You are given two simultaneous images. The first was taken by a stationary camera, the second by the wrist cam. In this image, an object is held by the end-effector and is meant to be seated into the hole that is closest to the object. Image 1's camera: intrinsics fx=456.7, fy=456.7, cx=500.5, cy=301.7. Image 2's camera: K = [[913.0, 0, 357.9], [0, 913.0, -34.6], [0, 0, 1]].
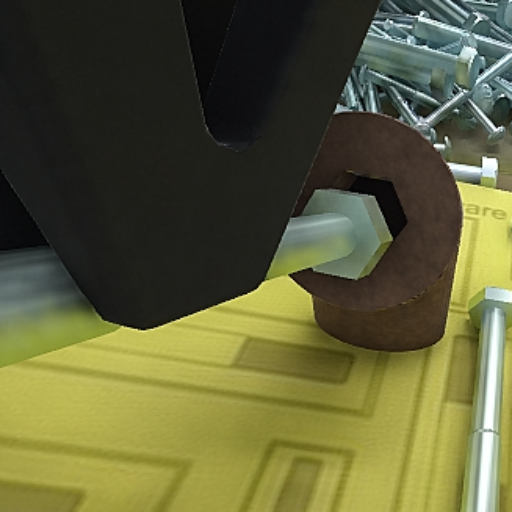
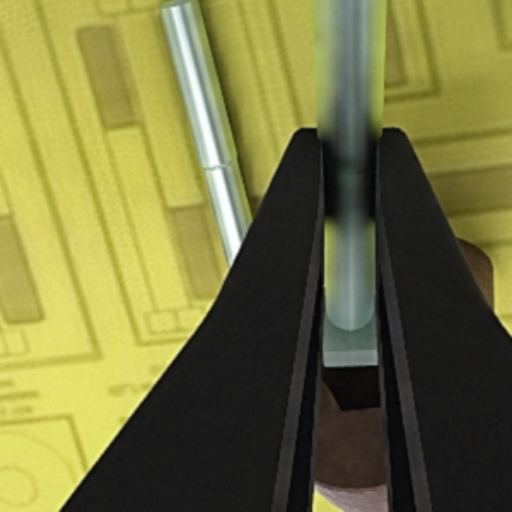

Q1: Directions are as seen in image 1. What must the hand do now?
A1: Swing the object's back end 15.3° right and 4.7° up in the image, pivoting on its leading end. Shift the object 2.8 mm up in the image. Then slide it straight in.
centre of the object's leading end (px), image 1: x=353, y=231
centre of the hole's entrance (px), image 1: x=362, y=214
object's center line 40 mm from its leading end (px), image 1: x=116, y=283
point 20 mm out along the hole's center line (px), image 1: x=328, y=213
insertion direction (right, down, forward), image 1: [-0.07, -0.18, 0.98]
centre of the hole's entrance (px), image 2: x=361, y=358
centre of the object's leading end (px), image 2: x=350, y=325
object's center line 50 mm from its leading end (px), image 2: x=349, y=101
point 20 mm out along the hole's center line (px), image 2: x=325, y=308
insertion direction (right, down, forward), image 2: [0.24, 0.65, 0.72]
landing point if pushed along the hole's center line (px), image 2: x=359, y=339
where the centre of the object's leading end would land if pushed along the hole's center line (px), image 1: x=361, y=230
